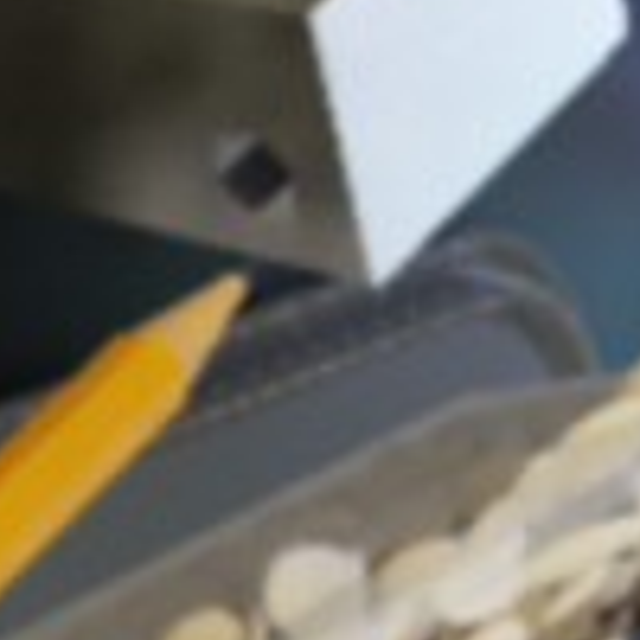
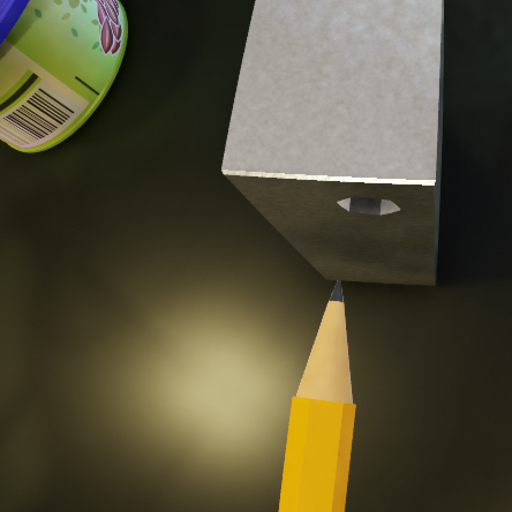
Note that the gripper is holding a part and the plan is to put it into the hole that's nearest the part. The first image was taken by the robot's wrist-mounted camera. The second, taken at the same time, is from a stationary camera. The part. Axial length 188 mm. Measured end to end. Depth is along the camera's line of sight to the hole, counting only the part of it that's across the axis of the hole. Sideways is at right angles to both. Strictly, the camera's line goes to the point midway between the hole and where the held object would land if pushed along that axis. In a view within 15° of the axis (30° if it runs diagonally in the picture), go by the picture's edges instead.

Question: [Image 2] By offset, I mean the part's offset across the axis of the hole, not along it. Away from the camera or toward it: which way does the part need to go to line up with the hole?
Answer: away

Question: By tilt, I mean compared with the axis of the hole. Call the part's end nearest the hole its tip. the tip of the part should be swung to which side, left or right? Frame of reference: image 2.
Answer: left

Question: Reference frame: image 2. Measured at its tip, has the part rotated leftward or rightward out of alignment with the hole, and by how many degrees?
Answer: Rightward, 1.9°

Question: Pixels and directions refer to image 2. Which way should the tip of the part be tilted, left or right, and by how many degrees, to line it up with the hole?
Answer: Left, 1.9 degrees

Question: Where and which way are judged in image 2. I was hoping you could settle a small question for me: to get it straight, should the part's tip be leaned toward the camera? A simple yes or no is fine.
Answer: Yes

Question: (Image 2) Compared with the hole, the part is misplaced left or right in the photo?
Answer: Left

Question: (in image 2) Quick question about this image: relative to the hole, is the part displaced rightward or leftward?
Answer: It's displaced leftward.
